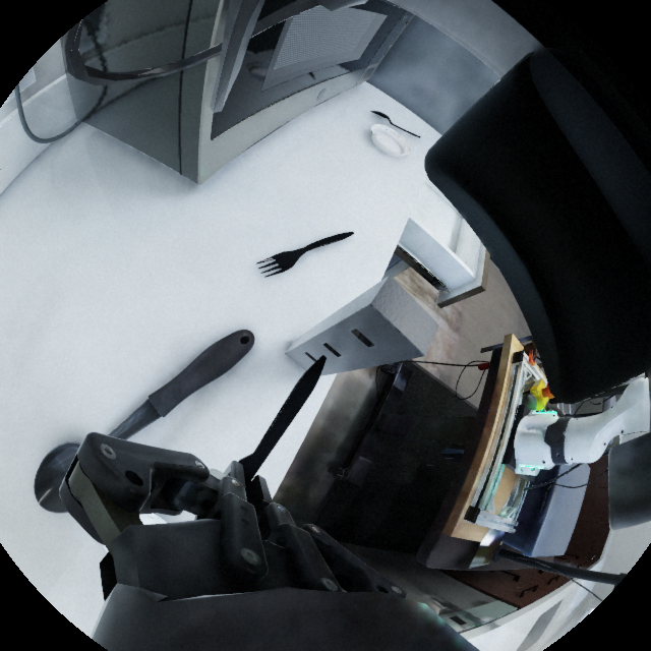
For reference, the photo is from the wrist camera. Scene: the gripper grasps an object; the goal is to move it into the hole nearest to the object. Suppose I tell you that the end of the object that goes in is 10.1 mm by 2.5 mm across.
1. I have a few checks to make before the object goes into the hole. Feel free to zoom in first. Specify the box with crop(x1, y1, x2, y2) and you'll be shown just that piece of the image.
crop(260, 300, 370, 410)
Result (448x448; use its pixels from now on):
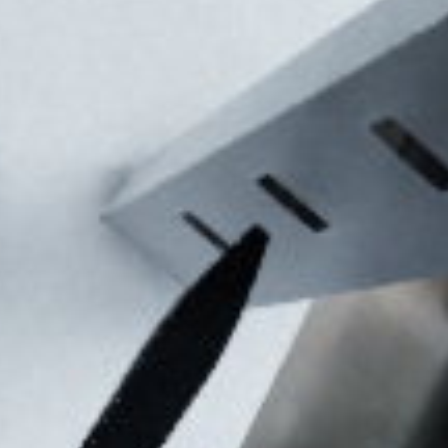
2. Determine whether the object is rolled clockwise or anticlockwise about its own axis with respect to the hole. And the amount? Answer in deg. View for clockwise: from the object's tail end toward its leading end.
Hard to tell from this view: probably between 39° clockwise and 3° clockwise. I'd look again from closer, or from another side.
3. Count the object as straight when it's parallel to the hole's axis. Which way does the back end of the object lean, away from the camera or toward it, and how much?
Toward the camera, 12 degrees.
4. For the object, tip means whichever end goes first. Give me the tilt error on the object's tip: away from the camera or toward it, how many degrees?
Away from the camera, 12°
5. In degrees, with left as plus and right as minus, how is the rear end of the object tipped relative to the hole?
-3°
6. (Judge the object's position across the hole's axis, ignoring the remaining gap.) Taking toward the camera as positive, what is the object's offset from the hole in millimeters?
-7 mm
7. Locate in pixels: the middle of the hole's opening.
x=292, y=203
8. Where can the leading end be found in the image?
x=261, y=230
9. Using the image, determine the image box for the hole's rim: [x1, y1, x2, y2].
[252, 173, 332, 232]
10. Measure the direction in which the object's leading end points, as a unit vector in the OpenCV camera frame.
[0.46, -0.66, 0.59]
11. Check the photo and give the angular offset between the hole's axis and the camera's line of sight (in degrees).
69°
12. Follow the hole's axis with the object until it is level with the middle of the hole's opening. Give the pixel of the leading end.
x=276, y=209
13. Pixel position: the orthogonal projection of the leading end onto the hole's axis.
x=276, y=225
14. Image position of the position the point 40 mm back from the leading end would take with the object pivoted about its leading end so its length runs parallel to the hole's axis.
x=136, y=403
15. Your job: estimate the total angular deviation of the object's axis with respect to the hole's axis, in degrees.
12°
